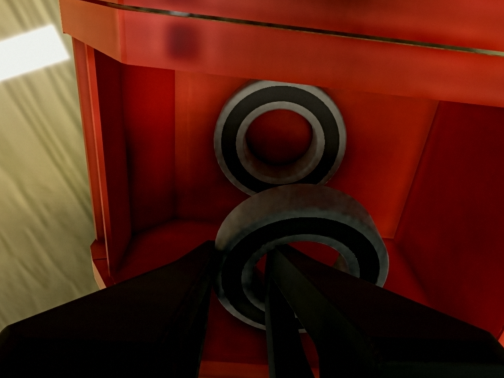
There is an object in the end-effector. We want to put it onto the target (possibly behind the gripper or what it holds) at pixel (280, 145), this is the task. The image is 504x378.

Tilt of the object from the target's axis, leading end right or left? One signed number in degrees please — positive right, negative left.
-1

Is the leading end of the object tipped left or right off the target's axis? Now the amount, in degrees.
left, 1 deg

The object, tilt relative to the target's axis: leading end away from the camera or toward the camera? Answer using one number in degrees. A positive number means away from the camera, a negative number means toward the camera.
-5

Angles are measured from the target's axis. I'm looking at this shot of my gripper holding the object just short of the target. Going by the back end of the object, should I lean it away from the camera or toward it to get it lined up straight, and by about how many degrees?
Toward the camera, 5°

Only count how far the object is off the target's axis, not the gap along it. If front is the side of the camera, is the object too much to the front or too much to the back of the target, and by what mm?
Too much to the back, 24 mm.

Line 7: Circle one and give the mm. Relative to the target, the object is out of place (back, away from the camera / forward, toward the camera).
Back, away from the camera, 24 mm

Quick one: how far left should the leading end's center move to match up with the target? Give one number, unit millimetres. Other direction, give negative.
1

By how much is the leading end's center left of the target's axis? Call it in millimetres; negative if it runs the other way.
-1
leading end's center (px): (295, 249)
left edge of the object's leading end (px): (216, 260)
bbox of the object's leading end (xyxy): [214, 182, 376, 303]
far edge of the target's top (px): (288, 202)
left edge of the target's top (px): (214, 154)
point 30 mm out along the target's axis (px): (284, 178)
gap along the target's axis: 38 mm
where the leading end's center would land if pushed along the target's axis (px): (288, 195)
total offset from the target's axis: 24 mm
